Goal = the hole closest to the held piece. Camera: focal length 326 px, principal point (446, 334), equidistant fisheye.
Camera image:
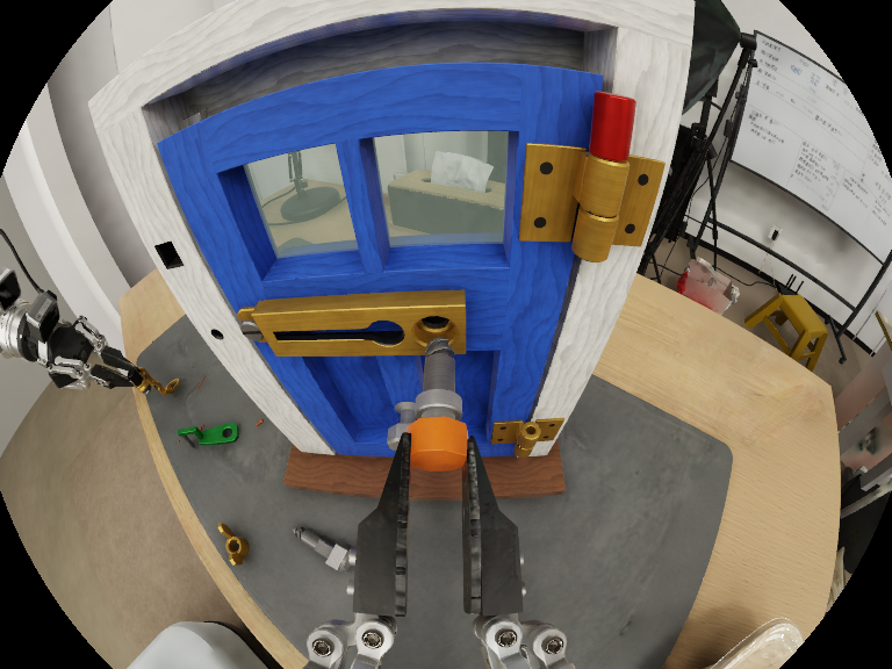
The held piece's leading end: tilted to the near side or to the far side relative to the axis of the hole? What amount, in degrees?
0 degrees

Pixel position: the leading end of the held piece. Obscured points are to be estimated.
(440, 336)

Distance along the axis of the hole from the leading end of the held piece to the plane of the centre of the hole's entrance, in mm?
0.4 mm

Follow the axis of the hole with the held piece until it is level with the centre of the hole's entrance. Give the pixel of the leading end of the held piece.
(440, 336)

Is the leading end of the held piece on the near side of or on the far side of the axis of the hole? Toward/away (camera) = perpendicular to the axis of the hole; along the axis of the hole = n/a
Far side

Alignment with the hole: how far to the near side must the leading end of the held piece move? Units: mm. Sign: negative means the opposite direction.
+2.4

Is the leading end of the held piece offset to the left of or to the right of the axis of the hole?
Right

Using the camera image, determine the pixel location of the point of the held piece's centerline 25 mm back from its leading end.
(439, 386)

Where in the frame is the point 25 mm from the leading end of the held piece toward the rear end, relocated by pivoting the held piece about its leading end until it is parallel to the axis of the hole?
(439, 386)

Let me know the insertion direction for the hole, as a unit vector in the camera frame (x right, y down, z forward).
[0.01, -0.74, 0.68]

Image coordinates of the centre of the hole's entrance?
(434, 332)
